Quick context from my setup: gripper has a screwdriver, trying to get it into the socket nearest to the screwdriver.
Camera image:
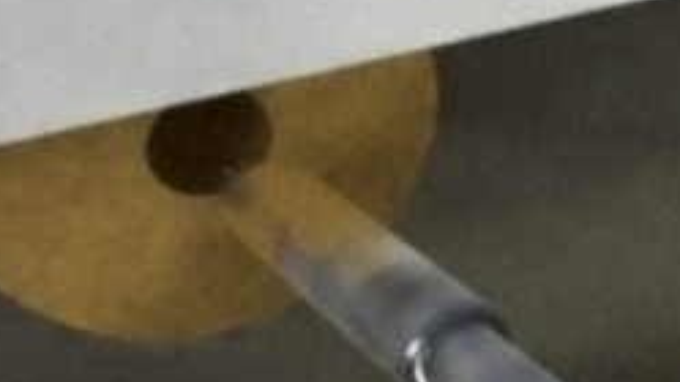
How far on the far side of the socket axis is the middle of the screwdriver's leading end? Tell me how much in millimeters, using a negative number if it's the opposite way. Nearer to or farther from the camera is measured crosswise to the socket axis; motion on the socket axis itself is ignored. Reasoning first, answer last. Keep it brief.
Leading end at (232, 170), socket at (210, 142)
Gap along the axis ≈ 6.1 mm
Pushed straight in, it lands at (213, 144)
Its miss has a component of 3.5 px farther from the camera
Scale that way ≈ 7.43 px/mm
Offset = 3.5 / 7.43 = 0.5 mm
So: +0.5
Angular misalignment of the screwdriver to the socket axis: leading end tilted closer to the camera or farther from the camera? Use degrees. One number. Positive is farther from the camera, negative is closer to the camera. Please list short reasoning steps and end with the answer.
If it were straight, the screwdriver would be seen about 36° from end-on
It's seen about 24° from end-on
Its back end leans 36 - 24 = 12° closer to the camera, so its leading end points farther from the camera
So: +12
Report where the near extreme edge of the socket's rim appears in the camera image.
(179, 98)
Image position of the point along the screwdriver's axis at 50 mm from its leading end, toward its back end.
(411, 315)
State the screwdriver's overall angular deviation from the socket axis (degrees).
15°
